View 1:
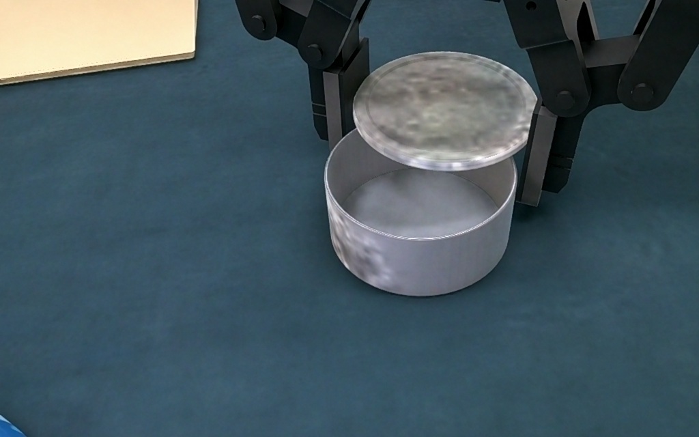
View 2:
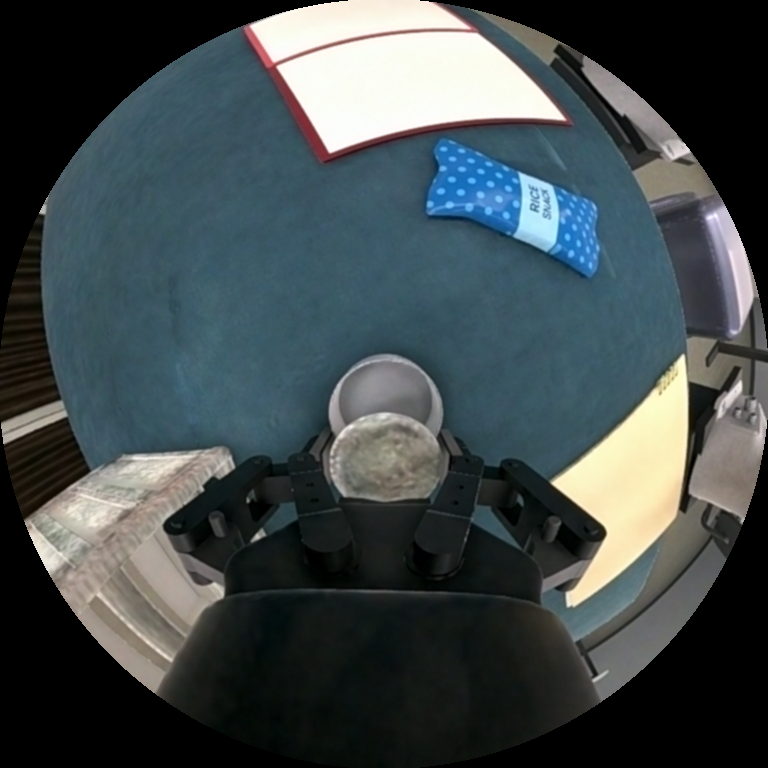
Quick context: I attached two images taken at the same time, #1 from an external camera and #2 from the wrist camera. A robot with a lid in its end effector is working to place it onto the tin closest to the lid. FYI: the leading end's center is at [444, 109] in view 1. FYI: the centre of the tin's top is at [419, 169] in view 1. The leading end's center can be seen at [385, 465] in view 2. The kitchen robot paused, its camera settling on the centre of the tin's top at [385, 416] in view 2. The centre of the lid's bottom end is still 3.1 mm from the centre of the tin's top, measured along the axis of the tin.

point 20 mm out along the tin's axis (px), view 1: [420, 115]
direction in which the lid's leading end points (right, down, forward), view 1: [0.05, 0.69, 0.72]
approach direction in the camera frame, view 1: [0.06, 0.70, 0.71]
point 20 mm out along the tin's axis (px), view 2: [386, 431]
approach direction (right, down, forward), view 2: [0.00, -0.20, 0.98]
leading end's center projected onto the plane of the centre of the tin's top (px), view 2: [385, 463]
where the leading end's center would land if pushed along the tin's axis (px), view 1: [444, 117]
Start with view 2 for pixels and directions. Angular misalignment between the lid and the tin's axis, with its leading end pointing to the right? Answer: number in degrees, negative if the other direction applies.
1
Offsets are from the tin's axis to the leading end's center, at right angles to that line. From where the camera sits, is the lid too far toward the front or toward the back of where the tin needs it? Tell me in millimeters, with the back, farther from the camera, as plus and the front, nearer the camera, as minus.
+26 mm
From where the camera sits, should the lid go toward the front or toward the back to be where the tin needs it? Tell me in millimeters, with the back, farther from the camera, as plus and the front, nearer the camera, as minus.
-26 mm
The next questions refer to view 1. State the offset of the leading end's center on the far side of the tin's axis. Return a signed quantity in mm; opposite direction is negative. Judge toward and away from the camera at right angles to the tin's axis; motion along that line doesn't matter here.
25
